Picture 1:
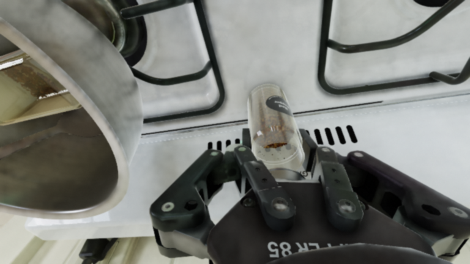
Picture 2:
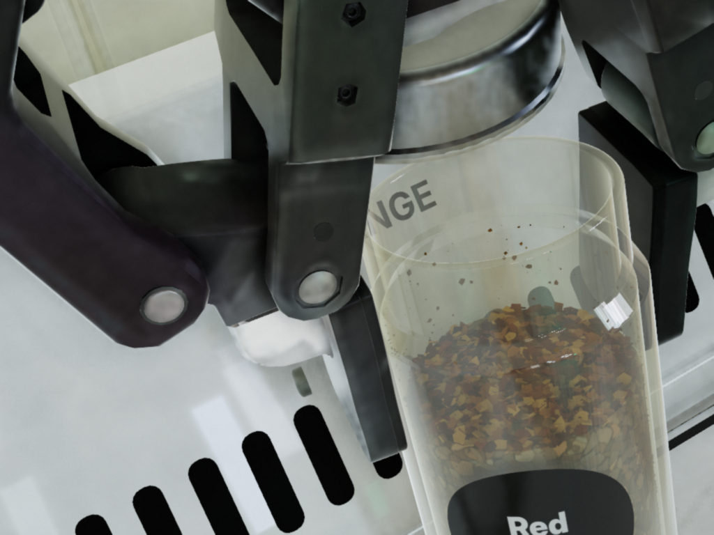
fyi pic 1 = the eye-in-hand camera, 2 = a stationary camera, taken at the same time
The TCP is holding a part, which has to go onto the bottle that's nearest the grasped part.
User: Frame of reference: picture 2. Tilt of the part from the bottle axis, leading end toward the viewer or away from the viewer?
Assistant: away

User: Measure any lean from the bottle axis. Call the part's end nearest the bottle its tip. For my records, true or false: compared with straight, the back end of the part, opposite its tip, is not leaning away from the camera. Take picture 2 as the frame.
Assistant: True

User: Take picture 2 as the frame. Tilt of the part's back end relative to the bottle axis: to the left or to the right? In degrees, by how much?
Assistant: right, 4.0°

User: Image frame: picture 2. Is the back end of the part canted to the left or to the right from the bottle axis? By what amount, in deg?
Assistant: right, 4.0°

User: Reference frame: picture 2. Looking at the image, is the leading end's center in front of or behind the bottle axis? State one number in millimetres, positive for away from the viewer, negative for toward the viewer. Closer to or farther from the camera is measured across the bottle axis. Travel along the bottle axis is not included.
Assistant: 19
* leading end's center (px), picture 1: (278,192)
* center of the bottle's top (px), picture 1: (278,160)
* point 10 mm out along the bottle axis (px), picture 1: (280,170)
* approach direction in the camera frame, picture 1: [0.04, -0.62, 0.78]
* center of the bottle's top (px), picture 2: (485,195)
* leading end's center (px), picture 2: (414,70)
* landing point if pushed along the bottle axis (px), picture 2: (431,150)
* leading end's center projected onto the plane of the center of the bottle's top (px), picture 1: (275,177)

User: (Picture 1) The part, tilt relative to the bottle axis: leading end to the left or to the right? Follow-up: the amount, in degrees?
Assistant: left, 3.8°
